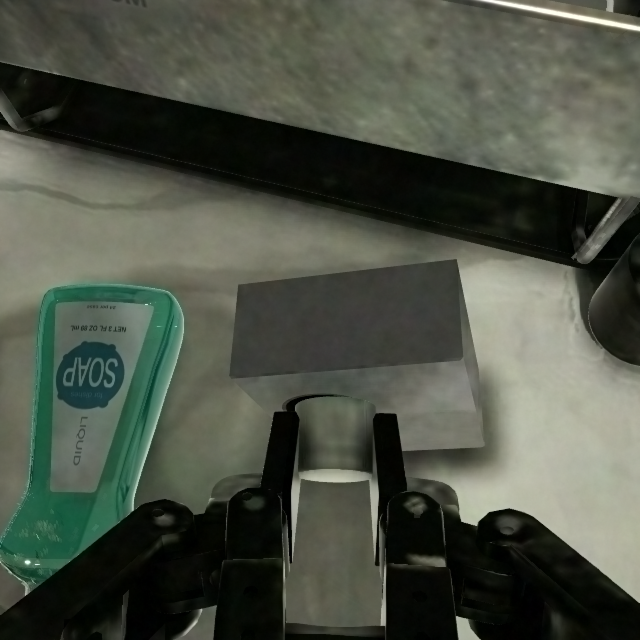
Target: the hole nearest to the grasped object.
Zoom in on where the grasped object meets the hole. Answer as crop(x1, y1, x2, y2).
crop(240, 320, 430, 510)
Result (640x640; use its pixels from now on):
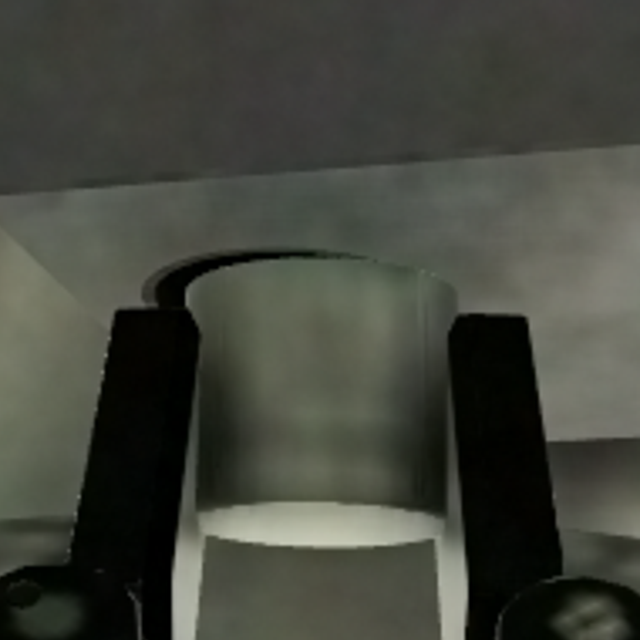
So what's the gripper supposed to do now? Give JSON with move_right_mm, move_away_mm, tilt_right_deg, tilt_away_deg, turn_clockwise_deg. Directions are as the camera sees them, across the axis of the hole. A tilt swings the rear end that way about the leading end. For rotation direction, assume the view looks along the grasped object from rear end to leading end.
{"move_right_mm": -3.0, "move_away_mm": 16.4, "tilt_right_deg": -1, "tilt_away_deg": -4, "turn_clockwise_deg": 0}
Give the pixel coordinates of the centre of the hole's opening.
(287, 299)
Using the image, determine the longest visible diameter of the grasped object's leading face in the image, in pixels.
273
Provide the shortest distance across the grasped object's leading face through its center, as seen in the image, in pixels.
72
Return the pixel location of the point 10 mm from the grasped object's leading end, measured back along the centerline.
(320, 413)
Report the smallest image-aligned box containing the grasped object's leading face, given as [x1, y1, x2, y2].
[185, 256, 458, 328]
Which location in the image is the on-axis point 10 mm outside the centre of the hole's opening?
(284, 407)
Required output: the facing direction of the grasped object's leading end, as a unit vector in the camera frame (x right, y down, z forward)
[0.02, -0.92, 0.38]
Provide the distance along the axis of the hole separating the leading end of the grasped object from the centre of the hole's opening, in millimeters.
5
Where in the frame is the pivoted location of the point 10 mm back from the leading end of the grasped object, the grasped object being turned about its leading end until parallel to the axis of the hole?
(319, 411)
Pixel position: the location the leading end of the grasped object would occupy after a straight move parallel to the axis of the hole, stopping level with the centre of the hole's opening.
(323, 235)
